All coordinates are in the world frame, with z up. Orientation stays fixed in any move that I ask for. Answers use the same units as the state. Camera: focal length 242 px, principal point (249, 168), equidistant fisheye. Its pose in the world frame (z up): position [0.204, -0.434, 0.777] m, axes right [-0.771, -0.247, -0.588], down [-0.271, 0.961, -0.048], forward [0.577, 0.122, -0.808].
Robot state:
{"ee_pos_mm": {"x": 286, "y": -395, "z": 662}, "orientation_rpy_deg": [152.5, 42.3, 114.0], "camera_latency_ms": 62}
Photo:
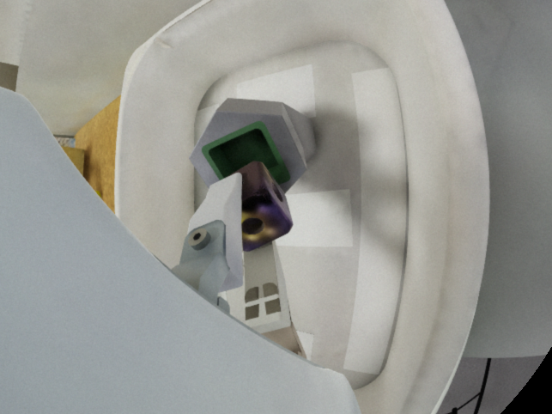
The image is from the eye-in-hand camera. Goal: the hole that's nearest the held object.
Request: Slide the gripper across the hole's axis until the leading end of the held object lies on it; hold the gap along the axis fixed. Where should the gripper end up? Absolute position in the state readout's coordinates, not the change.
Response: {"x": 289, "y": -406, "z": 670}
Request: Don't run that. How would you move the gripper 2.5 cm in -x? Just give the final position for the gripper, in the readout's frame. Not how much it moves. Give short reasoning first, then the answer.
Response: Now at {"x": 286, "y": -395, "z": 662}
Move by {"x": -25, "y": 0, "z": 0}
x: 286 - 25 = 261
y: -395 + 0 = -395
z: 662 + 0 = 662
=> {"x": 261, "y": -395, "z": 662}
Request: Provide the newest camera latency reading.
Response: 62 ms
